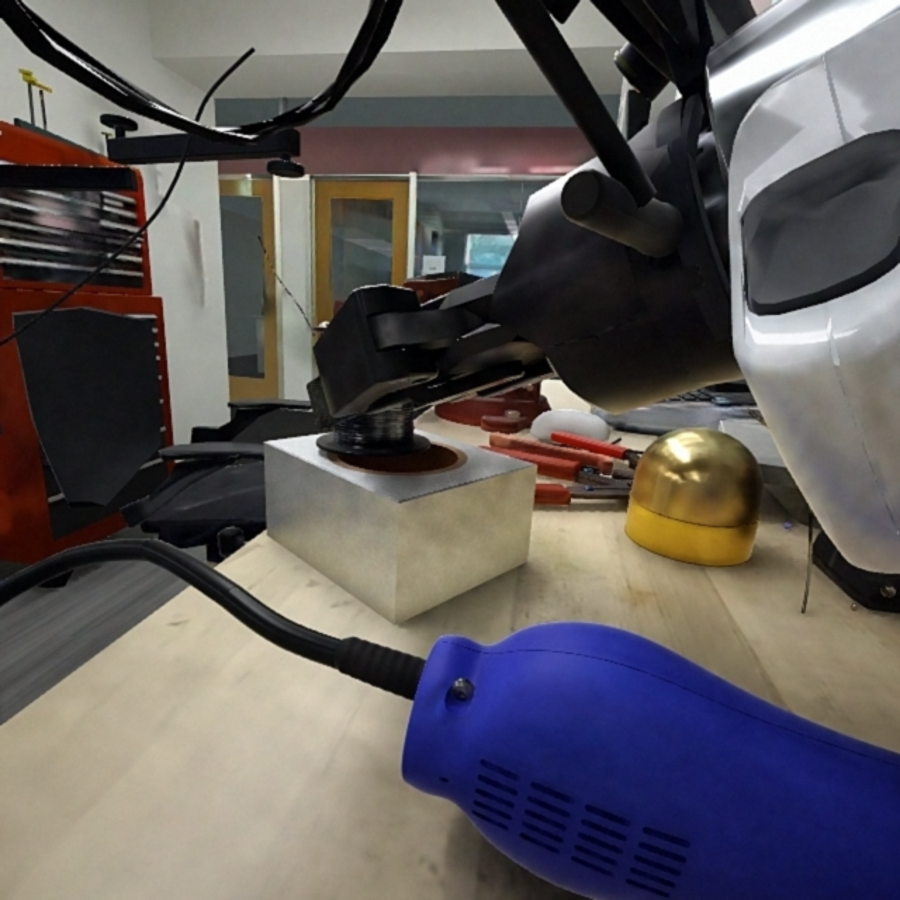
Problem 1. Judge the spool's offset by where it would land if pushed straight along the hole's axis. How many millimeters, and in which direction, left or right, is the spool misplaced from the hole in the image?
12 mm, left
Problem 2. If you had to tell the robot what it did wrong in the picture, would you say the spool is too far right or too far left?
I'd say it's too far left.
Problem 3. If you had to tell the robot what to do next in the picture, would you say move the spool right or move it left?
I'd say move it right.
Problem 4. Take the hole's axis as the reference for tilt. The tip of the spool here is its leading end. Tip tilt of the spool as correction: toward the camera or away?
As correction, the tip should be tilted 2° away from the camera.
